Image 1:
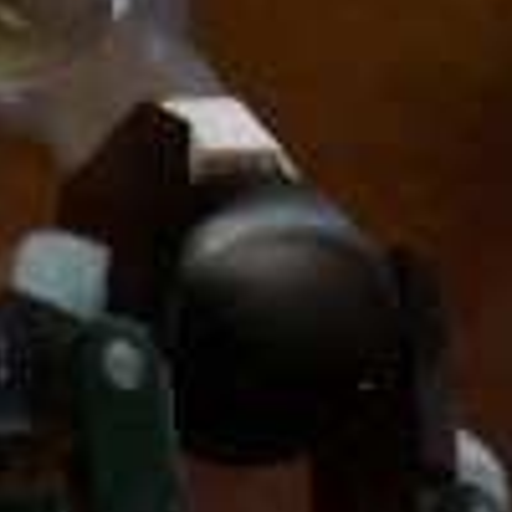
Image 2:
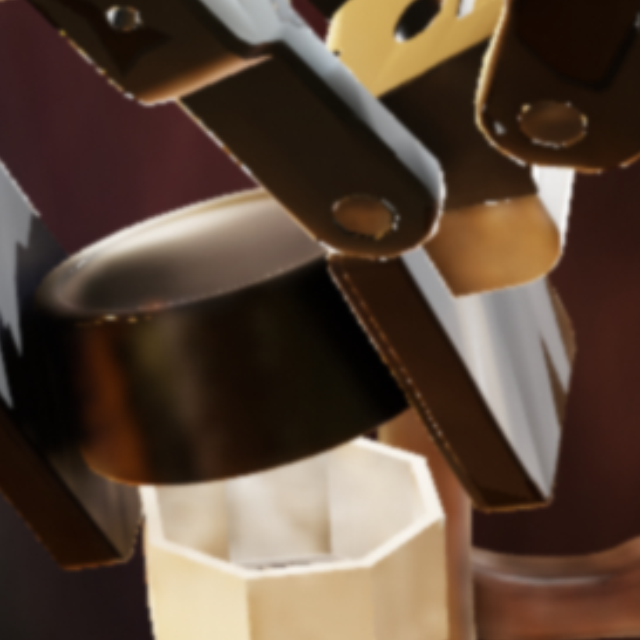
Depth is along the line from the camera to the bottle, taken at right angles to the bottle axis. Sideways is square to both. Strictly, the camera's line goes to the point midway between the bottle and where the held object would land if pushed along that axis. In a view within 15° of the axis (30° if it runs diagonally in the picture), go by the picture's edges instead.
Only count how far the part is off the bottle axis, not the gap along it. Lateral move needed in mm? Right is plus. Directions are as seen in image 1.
3.0 mm
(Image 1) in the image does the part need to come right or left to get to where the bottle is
right
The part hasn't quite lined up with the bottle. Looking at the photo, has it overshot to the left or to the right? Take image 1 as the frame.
It has overshot to the left.
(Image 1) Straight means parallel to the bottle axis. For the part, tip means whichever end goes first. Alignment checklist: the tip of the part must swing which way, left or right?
left
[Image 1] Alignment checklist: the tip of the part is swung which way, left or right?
right
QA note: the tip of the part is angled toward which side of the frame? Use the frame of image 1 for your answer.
Right
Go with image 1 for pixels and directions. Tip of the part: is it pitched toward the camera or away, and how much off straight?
Away, 15°
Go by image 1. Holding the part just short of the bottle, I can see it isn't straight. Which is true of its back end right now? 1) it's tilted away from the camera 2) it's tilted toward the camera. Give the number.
2
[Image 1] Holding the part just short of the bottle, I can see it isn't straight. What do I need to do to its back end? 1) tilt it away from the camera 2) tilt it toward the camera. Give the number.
1
